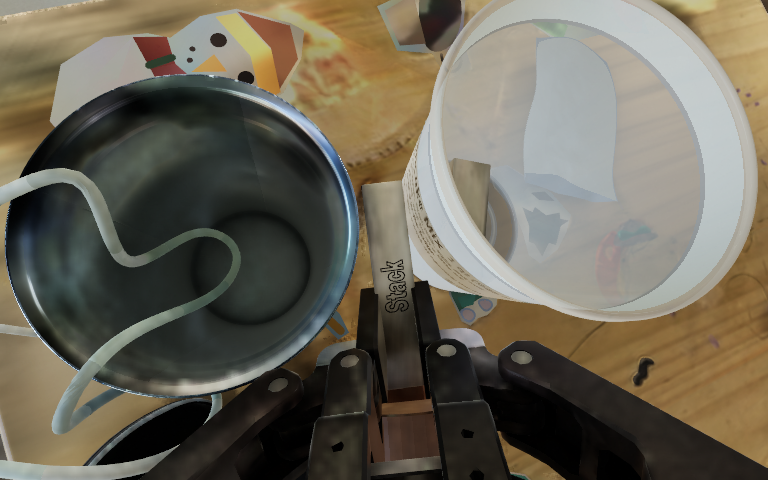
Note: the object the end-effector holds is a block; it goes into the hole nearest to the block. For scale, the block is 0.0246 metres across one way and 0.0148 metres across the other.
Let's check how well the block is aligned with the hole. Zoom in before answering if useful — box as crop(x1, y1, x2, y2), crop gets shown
crop(240, 150, 570, 480)
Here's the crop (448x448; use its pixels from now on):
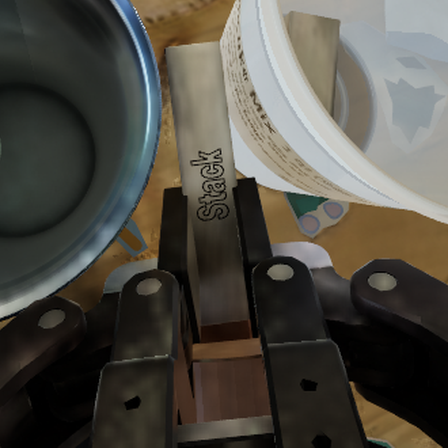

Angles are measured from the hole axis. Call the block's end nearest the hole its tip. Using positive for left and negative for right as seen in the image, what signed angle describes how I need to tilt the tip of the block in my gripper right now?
2°

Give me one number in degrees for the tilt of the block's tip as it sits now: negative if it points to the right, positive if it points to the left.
-2°

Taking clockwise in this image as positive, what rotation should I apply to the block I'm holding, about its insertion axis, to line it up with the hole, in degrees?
-3°

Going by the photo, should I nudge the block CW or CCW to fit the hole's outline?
Nudge it 3° CCW.

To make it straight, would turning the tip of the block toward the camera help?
Yes

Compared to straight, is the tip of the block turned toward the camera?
No
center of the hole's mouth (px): (225, 329)
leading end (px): (222, 306)
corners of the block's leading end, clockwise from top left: (195, 295), (242, 289), (254, 319), (199, 327)
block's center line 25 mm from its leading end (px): (212, 221)
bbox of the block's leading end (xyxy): [195, 289, 254, 327]
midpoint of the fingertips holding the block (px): (213, 213)
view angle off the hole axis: 78 deg
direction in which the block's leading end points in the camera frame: [0.12, 0.99, 0.03]
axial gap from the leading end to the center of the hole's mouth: 6.2 mm
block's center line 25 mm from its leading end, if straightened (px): (215, 219)
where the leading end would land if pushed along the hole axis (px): (224, 329)
